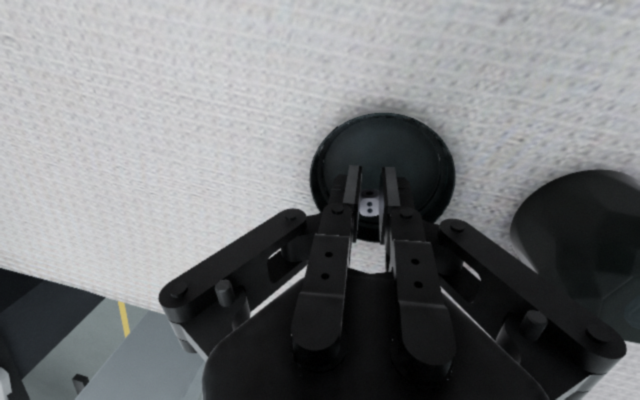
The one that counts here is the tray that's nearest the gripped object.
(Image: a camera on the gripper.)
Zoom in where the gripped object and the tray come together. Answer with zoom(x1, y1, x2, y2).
zoom(170, 40, 480, 350)
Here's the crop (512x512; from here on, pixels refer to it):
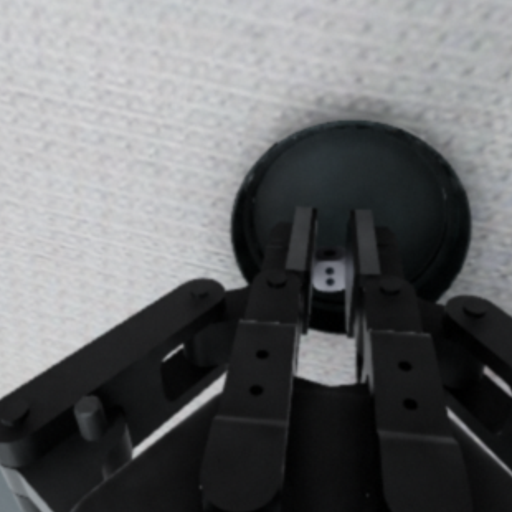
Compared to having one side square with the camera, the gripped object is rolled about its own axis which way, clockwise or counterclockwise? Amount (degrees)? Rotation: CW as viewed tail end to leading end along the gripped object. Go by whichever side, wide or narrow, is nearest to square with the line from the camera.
3.6° counterclockwise
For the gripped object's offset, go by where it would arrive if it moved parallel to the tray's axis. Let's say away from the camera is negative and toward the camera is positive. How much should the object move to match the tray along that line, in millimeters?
+6 mm
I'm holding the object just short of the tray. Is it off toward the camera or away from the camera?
It's off away from the camera.
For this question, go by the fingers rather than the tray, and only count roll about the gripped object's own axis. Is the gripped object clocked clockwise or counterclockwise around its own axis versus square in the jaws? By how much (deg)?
5.8° counterclockwise
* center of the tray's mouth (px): (345, 239)
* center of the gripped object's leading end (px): (330, 260)
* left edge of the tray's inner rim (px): (233, 236)
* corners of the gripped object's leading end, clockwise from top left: (313, 245), (347, 244), (347, 274), (314, 274)
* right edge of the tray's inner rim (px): (467, 242)
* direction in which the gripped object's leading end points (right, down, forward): [0.15, -0.48, 0.86]
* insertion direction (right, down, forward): [0.17, -0.48, 0.86]
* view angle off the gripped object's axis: 28.1°
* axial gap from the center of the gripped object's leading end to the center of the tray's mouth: 4 mm
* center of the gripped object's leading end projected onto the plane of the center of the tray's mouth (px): (330, 255)
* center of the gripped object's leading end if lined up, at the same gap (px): (345, 244)
